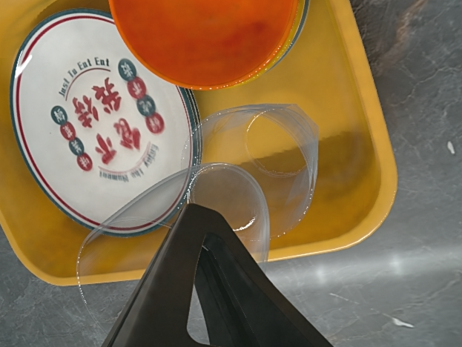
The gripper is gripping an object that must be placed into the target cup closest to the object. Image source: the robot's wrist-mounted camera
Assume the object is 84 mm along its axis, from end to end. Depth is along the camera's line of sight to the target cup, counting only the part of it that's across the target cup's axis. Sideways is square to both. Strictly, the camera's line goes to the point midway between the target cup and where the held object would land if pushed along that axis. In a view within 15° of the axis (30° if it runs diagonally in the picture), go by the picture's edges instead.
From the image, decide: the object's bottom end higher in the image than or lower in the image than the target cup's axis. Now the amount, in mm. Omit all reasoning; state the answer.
Lower, 2.1 mm
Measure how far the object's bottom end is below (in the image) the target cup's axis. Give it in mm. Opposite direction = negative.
2.1
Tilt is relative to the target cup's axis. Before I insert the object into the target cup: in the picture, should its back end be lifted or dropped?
Lifted
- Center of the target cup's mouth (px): (242,177)
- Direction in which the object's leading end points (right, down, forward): [0.31, -0.34, 0.89]
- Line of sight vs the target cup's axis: 29°
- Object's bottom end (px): (225,199)
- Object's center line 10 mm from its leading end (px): (220,207)
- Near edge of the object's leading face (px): (251,174)
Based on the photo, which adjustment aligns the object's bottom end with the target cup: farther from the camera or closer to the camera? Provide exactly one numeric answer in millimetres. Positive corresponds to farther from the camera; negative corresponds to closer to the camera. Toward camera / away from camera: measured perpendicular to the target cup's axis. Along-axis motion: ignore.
-11.8
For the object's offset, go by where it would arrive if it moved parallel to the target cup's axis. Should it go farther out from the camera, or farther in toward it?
Farther in toward the camera, 11.8 mm.
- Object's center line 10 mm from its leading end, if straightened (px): (218,206)
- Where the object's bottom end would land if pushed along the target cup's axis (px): (232,192)
